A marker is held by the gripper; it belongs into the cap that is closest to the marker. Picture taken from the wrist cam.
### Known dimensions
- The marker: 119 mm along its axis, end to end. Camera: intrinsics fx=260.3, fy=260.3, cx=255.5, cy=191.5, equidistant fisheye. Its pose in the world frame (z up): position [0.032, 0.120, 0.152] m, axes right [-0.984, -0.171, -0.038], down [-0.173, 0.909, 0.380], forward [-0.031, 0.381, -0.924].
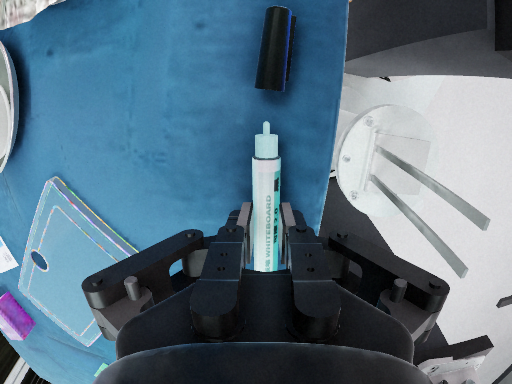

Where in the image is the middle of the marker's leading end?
(266, 121)

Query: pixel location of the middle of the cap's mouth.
(269, 89)

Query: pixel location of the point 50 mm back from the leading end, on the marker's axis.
(266, 206)

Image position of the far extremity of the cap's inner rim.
(269, 89)

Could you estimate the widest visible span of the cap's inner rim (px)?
26 px

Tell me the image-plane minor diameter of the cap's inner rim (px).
0 px

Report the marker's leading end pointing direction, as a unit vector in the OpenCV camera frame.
[-0.01, -0.93, -0.36]

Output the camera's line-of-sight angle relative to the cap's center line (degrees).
90°

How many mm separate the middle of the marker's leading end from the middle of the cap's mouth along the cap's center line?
17.2 mm

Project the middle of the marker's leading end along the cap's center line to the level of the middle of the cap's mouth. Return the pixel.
(270, 90)

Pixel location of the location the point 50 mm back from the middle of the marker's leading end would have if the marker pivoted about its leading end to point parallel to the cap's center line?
(256, 204)

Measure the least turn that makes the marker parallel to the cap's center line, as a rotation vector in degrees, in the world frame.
[-1, 0, -7]

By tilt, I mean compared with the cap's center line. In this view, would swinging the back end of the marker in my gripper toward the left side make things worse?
No

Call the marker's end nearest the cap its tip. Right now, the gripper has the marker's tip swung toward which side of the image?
Left

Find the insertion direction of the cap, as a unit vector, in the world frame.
[0.06, -1.00, 0.00]
